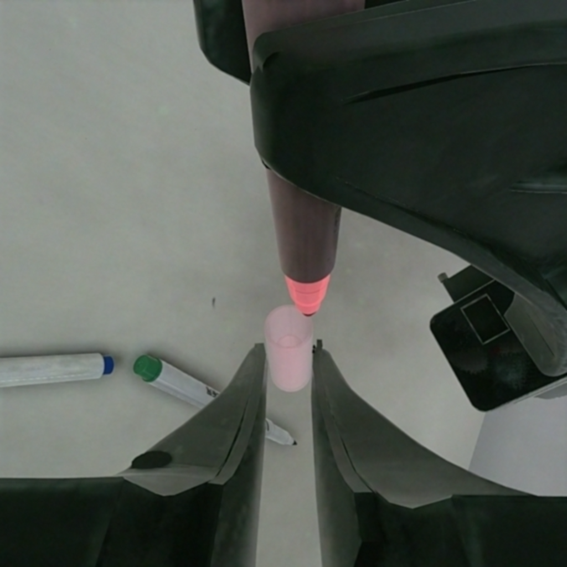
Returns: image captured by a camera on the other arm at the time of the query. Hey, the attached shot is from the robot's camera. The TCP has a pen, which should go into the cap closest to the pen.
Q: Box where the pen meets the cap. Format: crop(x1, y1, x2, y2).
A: crop(230, 240, 380, 390)
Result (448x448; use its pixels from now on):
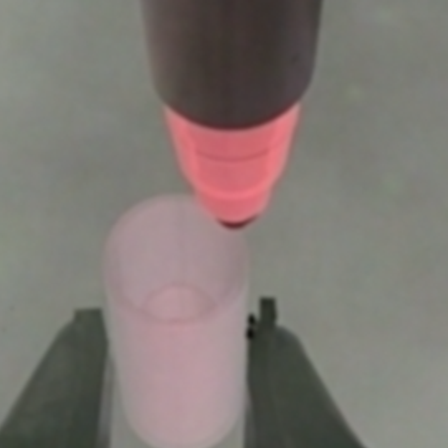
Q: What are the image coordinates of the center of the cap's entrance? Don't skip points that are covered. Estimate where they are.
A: (175, 259)
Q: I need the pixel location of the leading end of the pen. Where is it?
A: (236, 219)
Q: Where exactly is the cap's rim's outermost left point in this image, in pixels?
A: (112, 258)
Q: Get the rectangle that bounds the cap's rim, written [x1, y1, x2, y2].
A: [112, 202, 238, 319]
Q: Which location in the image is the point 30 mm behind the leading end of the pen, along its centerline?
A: (235, 29)
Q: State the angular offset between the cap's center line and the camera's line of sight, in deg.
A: 22°
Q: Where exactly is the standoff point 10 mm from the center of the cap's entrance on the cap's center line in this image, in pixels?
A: (173, 211)
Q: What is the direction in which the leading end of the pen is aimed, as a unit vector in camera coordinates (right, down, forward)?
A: [0.05, 0.47, 0.88]
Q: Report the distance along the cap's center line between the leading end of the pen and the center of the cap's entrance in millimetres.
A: 3.2 mm
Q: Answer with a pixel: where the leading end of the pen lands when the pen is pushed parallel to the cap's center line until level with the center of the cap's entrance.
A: (235, 234)
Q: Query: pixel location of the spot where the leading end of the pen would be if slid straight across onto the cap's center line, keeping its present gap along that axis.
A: (175, 244)
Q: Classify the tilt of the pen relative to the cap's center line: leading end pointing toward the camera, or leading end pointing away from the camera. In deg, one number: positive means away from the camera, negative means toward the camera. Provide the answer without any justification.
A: 0
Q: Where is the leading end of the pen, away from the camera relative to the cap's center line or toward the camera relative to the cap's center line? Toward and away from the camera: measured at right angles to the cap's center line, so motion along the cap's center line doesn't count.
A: away
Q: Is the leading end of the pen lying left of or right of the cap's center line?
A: right
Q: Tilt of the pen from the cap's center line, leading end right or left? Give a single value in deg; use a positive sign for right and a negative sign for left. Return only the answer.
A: 1
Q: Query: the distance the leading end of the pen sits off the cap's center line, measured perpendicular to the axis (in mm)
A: 5.7 mm
